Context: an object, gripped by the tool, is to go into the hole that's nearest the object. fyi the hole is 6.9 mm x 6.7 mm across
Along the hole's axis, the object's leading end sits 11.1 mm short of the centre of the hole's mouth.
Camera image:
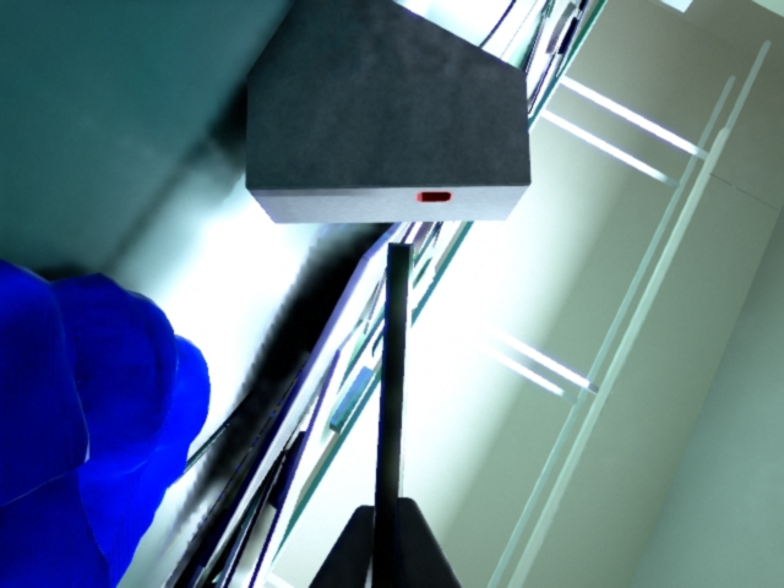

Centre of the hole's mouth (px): (434, 197)
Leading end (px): (401, 244)
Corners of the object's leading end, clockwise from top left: (387, 241), (414, 242), (414, 248), (388, 247)
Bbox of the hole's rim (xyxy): [417, 191, 451, 201]
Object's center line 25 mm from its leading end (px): (395, 370)
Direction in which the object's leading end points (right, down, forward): [0.05, -0.99, 0.14]
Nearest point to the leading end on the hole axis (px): (435, 248)
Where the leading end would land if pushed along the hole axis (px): (400, 191)

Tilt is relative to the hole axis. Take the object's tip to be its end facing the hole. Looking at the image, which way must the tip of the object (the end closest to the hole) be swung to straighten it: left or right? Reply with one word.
left

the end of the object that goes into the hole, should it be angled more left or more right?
left

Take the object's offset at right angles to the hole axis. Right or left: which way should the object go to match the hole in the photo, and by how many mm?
Right, 6.9 mm

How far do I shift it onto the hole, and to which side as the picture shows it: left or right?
6.9 mm to the right

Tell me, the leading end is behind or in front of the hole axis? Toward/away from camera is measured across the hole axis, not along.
In front

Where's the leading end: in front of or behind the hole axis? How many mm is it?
4.3 mm in front
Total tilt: 4°
